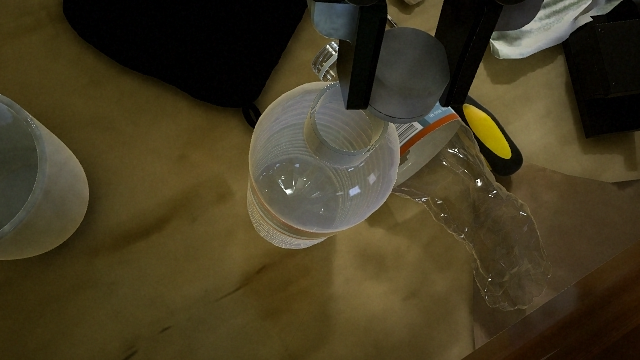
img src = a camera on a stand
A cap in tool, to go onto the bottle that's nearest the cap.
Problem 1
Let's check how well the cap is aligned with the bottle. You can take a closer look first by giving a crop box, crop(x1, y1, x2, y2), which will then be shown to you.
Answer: crop(270, 0, 560, 290)
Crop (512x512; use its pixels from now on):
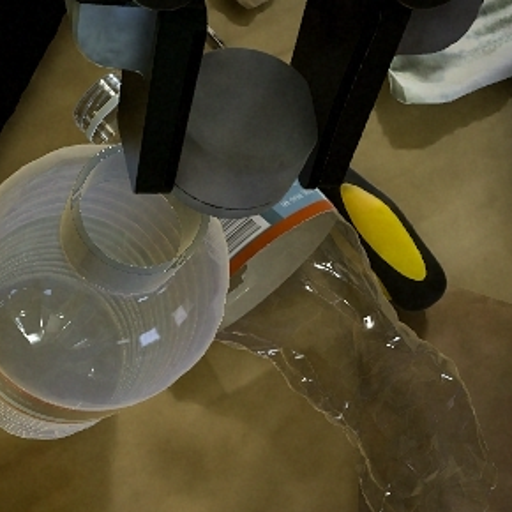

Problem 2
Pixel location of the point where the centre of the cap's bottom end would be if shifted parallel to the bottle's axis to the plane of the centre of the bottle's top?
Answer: (218, 164)

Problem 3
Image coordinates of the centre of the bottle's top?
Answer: (142, 206)

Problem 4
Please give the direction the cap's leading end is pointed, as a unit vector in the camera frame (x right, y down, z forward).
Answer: [-0.10, 0.38, 0.92]

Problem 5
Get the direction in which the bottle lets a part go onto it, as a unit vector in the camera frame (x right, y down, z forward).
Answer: [-0.15, 0.19, 0.97]

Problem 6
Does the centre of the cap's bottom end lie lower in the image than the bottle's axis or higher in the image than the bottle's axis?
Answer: Higher

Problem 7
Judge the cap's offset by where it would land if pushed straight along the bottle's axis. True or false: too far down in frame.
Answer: False

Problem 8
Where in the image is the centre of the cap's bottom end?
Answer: (224, 157)

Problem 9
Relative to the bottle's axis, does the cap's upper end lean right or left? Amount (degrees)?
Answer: 3° left

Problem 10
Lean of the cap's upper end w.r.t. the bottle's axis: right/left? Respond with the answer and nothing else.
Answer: Left

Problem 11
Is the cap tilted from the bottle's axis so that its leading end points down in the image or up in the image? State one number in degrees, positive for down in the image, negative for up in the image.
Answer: 11
